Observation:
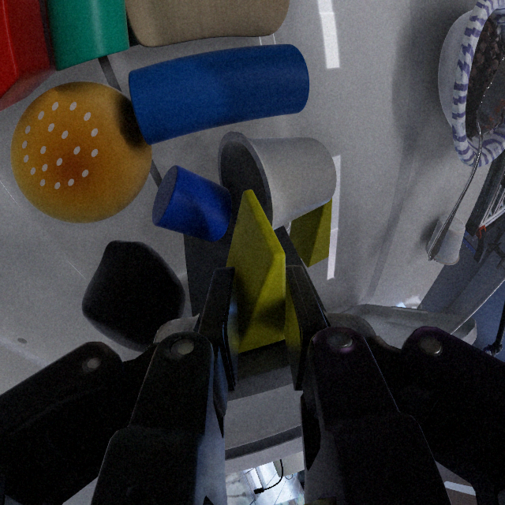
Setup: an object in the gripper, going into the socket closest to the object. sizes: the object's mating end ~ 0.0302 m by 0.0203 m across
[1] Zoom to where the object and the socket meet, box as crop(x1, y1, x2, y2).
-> crop(130, 180, 380, 430)
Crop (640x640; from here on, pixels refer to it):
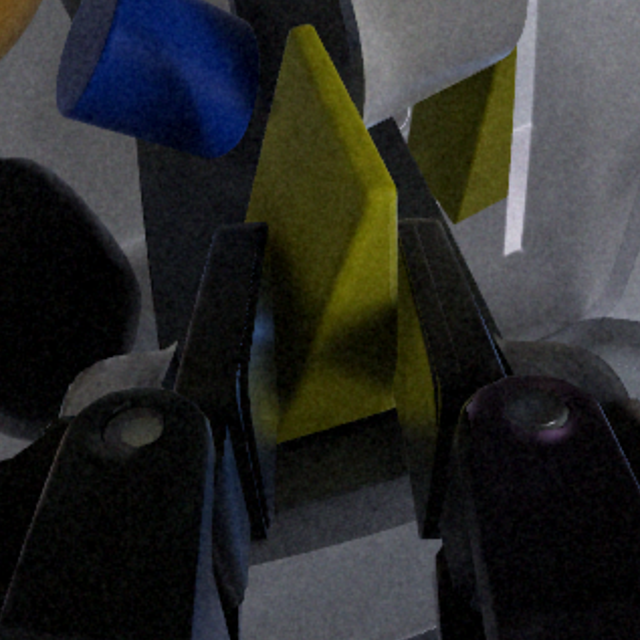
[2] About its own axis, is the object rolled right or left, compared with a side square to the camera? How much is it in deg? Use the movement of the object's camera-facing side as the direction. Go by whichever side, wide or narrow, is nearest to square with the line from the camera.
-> Right, 2 degrees
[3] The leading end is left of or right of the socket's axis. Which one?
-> Left
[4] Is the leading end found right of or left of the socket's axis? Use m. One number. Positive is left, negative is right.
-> 0.003
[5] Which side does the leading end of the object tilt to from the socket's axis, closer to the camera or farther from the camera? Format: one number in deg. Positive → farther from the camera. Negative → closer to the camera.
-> -2
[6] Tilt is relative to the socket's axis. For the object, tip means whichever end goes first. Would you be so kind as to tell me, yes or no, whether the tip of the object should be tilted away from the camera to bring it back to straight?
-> Yes
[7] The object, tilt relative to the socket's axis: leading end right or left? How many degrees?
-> Left, 1 degree
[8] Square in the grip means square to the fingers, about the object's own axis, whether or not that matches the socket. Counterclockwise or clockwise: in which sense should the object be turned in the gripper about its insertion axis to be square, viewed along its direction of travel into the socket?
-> Clockwise
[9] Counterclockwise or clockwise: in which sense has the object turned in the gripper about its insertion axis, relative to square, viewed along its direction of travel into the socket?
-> Counterclockwise
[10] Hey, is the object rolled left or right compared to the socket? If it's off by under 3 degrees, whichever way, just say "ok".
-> ok
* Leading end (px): (307, 344)
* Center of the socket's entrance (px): (324, 345)
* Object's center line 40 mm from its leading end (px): (259, 165)
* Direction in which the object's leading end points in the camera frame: [0.13, 0.68, 0.73]
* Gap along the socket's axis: 0.002 m
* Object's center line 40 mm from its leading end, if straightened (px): (258, 174)
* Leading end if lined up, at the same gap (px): (323, 341)
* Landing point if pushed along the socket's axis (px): (309, 348)
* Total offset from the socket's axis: 0.003 m
